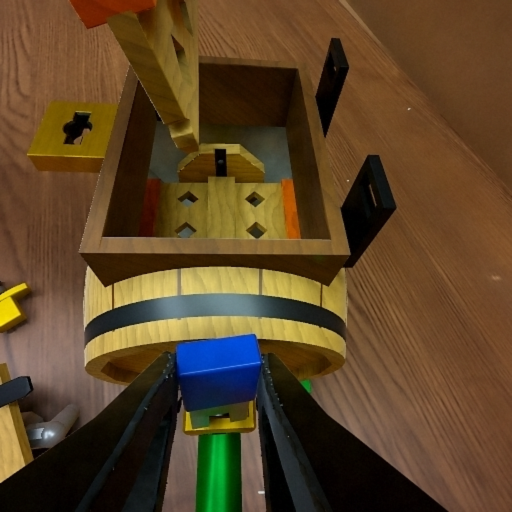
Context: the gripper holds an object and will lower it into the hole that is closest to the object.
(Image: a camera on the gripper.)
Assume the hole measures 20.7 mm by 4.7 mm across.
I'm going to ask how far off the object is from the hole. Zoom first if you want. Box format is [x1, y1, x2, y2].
[120, 330, 290, 500]
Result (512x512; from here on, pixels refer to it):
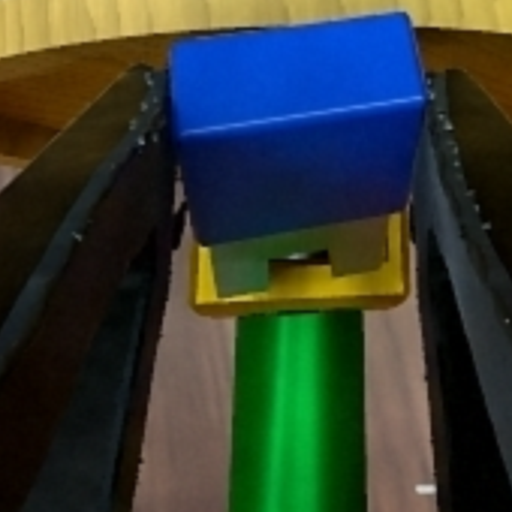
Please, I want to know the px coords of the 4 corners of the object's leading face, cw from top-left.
[220, 277], [372, 249], [376, 274], [222, 303]
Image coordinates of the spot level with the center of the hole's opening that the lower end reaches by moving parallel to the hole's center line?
[299, 277]
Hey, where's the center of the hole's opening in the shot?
[301, 238]
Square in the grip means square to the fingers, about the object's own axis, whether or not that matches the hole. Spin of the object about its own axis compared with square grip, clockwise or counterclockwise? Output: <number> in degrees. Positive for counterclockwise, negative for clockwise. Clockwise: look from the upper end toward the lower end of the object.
+10
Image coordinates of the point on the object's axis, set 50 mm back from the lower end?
[298, 73]
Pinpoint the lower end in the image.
[299, 276]
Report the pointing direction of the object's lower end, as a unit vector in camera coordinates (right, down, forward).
[-0.08, 0.72, 0.69]
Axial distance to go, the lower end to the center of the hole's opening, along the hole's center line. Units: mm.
Hard to tell when looking along the axis: roughly 0 to 13 mm. A side view would settle it.
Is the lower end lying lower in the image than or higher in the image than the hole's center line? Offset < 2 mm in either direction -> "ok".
lower
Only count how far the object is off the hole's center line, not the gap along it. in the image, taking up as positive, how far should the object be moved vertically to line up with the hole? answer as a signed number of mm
+4.5 mm
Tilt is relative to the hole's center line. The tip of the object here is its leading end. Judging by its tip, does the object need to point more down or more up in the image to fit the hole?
up
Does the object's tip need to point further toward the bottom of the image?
No
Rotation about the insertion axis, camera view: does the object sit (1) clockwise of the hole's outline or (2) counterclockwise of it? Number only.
2
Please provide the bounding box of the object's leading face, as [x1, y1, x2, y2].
[220, 249, 376, 303]
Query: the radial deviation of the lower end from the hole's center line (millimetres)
4.5 mm
